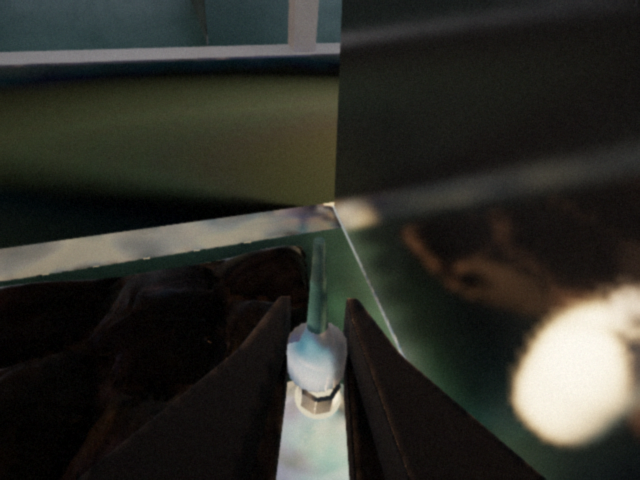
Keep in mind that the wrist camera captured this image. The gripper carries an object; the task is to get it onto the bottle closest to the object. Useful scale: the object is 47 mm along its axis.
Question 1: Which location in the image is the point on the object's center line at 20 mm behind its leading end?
(317, 321)
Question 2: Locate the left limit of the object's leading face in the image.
(286, 361)
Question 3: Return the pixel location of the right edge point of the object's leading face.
(346, 368)
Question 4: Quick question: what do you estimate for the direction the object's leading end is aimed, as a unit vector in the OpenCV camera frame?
[-0.02, 0.73, 0.68]
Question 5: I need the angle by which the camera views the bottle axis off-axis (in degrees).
29
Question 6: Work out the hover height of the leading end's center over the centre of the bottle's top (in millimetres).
12.3
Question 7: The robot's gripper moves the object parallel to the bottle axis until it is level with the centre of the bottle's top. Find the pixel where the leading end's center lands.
(313, 387)
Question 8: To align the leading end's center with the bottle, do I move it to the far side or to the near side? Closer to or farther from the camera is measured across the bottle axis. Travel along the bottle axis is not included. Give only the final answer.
Far side
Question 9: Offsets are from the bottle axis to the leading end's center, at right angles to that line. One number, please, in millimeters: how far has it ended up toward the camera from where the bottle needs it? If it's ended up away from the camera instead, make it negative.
+1.9 mm
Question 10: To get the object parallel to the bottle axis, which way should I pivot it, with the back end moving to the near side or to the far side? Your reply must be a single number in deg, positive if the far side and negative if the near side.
1
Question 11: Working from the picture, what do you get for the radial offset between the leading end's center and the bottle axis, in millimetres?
2.6
